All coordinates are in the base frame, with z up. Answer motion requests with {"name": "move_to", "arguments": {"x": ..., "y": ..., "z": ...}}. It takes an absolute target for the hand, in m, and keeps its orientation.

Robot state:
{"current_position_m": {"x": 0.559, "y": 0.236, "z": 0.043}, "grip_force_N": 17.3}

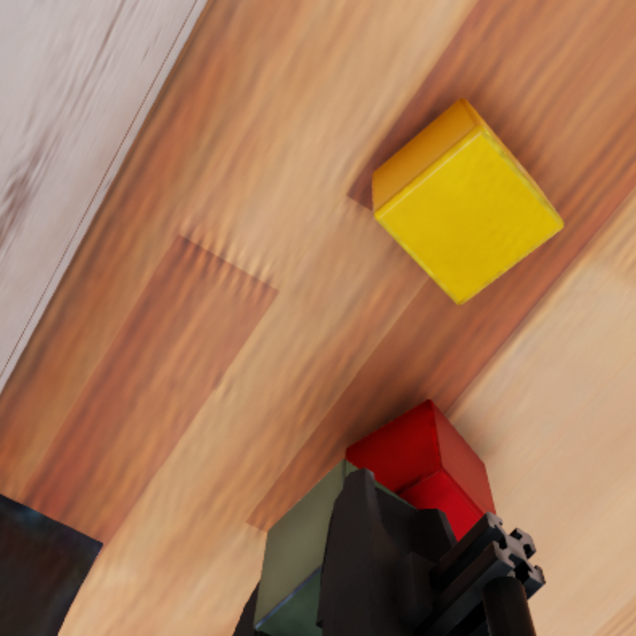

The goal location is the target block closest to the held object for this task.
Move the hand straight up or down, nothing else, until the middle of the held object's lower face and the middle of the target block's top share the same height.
{"name": "move_to", "arguments": {"x": 0.559, "y": 0.236, "z": 0.039}}
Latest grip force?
17.3 N
